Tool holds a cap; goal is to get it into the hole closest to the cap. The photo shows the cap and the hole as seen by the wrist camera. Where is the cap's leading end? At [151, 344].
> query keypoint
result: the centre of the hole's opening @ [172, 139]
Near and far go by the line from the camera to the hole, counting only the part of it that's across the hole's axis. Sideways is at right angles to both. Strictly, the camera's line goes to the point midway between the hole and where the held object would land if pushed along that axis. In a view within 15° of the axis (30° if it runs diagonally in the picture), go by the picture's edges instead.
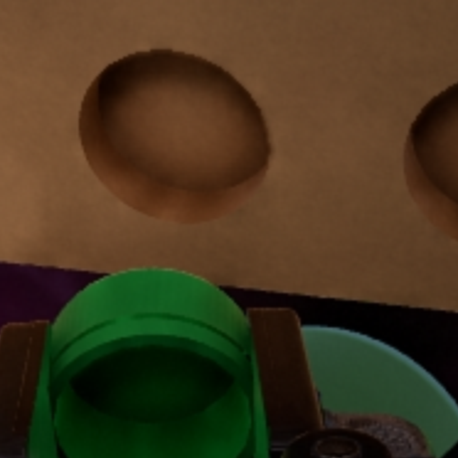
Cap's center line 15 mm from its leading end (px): [152, 415]
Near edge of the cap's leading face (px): [187, 267]
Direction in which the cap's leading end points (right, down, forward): [0.01, -0.54, 0.84]
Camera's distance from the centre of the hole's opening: 22.1 cm
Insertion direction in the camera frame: [0.29, -0.52, 0.80]
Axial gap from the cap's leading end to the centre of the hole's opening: 33.2 mm
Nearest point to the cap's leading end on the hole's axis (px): [109, 256]
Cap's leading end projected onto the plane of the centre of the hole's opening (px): [207, 220]
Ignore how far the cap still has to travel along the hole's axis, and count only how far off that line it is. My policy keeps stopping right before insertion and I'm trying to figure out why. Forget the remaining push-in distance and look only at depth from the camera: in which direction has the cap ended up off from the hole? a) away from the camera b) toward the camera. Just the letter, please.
a
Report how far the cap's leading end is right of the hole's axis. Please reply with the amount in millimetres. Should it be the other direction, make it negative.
10.6
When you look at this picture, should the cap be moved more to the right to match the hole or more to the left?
left
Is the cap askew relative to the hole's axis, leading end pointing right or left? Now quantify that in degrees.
Left, 15 deg
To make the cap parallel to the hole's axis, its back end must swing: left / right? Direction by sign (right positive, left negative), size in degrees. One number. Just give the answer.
-15
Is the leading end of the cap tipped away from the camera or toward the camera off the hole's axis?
Away
